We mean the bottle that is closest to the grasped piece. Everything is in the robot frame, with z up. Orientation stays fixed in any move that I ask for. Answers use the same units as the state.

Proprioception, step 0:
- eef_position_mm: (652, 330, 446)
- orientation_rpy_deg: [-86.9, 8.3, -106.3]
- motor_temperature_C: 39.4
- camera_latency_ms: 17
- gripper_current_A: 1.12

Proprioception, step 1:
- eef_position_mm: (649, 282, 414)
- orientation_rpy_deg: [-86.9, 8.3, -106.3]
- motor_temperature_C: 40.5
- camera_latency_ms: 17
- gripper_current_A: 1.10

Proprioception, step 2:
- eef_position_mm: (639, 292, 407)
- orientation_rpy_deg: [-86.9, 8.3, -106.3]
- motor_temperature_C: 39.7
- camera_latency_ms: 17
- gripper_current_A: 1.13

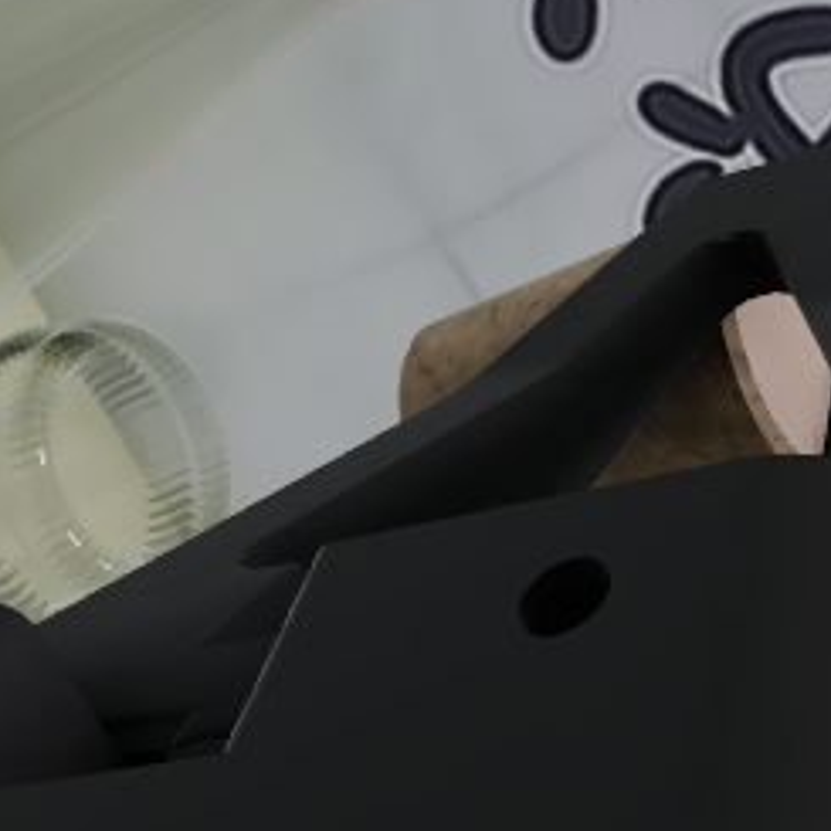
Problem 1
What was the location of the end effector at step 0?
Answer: (652, 330, 446)
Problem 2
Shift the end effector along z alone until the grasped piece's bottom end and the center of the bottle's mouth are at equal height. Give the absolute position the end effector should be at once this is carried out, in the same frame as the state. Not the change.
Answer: (639, 292, 373)
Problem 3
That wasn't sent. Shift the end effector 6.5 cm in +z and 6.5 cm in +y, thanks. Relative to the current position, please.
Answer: (0, 65, 65)
